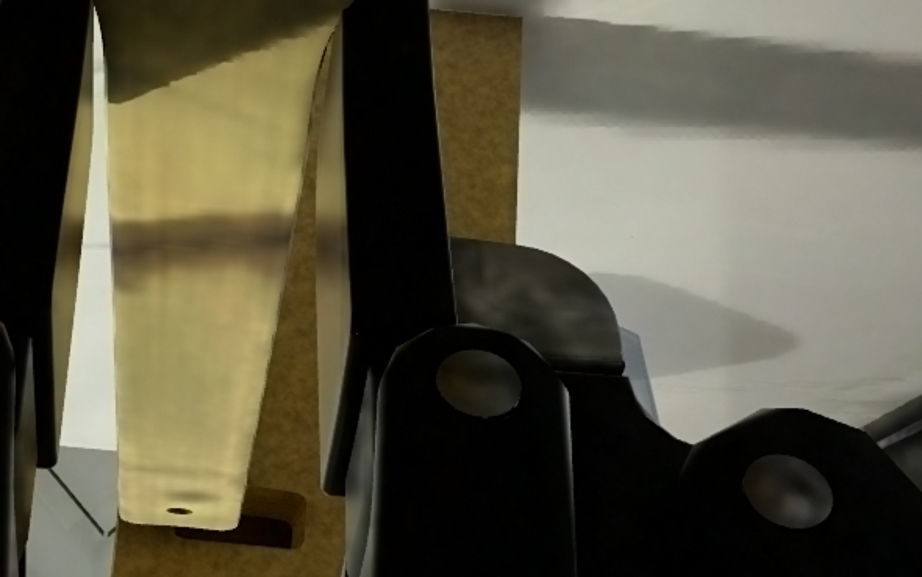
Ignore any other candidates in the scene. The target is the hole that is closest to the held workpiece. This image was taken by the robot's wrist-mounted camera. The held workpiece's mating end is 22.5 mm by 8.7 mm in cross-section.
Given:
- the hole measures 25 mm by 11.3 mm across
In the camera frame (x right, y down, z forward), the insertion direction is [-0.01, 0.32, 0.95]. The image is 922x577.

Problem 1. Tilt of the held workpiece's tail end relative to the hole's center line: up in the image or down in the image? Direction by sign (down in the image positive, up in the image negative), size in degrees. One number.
-4
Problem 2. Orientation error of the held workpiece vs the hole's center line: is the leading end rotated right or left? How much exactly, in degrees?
0°
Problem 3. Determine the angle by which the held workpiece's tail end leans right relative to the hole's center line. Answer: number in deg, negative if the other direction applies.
0
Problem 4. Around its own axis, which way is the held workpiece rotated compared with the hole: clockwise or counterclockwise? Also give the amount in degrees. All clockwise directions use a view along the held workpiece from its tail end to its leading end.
1° counterclockwise
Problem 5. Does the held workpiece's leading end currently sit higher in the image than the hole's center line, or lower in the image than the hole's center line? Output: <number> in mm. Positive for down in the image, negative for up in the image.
-0.9
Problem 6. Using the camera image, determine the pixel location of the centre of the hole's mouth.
(240, 514)
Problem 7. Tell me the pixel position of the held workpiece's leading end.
(179, 507)
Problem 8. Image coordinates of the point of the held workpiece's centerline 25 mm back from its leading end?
(182, 474)
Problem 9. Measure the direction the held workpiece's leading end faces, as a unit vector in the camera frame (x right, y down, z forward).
[-0.01, 0.40, 0.92]
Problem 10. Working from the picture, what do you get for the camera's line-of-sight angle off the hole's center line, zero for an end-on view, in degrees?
9
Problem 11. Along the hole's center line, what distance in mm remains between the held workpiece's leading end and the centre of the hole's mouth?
Can't tell exactly from nearly end-on: about 0 to 30 mm. A side view would help.
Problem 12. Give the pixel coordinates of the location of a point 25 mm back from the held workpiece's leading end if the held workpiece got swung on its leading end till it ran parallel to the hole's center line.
(181, 485)
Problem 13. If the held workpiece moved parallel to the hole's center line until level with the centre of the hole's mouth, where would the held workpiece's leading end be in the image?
(179, 509)
